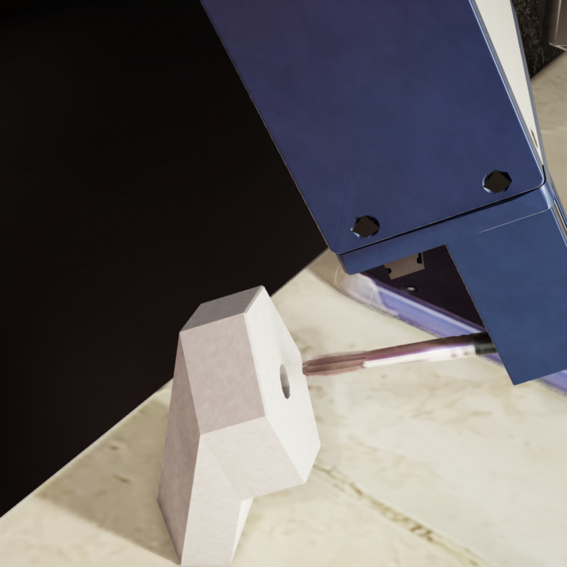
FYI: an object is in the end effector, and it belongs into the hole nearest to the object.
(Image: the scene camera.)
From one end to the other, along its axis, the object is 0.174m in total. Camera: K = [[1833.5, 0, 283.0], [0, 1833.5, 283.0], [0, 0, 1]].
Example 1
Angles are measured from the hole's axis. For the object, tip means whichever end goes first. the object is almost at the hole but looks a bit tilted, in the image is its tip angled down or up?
its tip is angled up.
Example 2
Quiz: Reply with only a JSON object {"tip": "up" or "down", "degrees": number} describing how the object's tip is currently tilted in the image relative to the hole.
{"tip": "up", "degrees": 8}
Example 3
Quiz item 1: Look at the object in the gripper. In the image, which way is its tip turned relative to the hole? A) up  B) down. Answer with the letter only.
A
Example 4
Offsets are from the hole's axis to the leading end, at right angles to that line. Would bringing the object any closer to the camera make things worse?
No
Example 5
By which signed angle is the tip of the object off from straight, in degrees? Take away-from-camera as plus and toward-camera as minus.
-6°
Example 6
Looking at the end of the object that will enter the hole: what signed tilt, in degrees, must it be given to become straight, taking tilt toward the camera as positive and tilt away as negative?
-6°
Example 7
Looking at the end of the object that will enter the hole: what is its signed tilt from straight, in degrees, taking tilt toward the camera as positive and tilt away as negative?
6°
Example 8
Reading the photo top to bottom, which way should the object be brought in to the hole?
Toward the bottom
